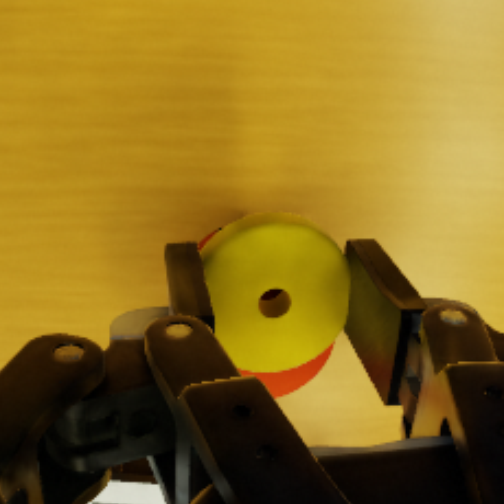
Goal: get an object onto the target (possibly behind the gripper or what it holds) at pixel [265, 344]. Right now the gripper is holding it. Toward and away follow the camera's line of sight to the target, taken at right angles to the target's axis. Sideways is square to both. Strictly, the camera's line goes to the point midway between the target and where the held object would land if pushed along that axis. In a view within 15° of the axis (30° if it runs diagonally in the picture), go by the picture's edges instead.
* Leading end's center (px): (267, 285)
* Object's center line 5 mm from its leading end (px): (271, 295)
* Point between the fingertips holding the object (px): (269, 279)
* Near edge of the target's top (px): (241, 283)
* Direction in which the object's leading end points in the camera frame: [-0.02, -0.39, 0.92]
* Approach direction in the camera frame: [-0.04, -0.43, 0.90]
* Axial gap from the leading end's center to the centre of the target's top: 3.7 mm
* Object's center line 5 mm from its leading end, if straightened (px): (271, 296)
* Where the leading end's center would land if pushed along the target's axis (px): (264, 278)
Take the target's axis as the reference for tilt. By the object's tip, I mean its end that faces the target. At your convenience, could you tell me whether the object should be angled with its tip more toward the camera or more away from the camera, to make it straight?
Toward
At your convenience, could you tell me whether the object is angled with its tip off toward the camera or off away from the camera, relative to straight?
Away
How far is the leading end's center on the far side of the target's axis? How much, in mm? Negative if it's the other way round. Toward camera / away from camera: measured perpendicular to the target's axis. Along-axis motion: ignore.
-18.1
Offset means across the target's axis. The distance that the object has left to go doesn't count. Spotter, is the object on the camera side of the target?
Yes
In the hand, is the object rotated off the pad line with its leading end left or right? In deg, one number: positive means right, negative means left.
0
